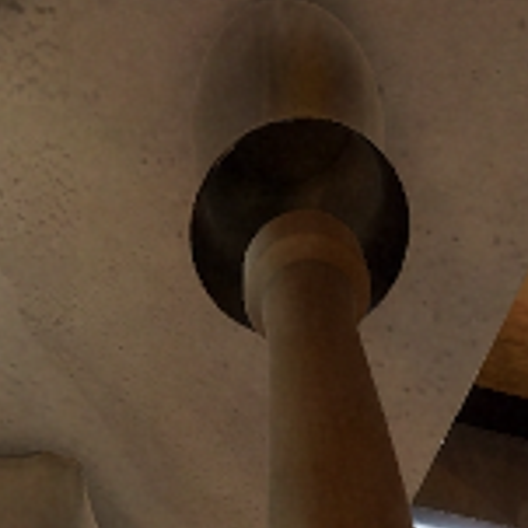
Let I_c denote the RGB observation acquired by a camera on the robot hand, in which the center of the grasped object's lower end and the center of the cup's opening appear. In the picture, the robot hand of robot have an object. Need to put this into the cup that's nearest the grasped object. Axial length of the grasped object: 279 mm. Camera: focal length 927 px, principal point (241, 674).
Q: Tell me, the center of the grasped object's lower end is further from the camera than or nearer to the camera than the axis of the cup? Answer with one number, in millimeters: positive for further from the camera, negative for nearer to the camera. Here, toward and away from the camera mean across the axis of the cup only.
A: -7
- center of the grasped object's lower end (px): (303, 268)
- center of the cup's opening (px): (300, 237)
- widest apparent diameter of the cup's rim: 219 px
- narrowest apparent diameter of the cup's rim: 210 px
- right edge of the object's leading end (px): (362, 257)
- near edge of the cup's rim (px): (285, 119)
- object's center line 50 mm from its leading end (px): (313, 347)
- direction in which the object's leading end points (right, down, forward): [-0.02, -0.75, 0.66]
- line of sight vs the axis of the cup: 23°
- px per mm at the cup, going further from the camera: 2.8
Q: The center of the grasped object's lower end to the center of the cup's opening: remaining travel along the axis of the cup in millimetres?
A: Unclear at this size: probably 33 to 72 mm. A closer look would help.
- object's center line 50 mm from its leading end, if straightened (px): (312, 344)
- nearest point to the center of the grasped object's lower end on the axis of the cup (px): (306, 289)
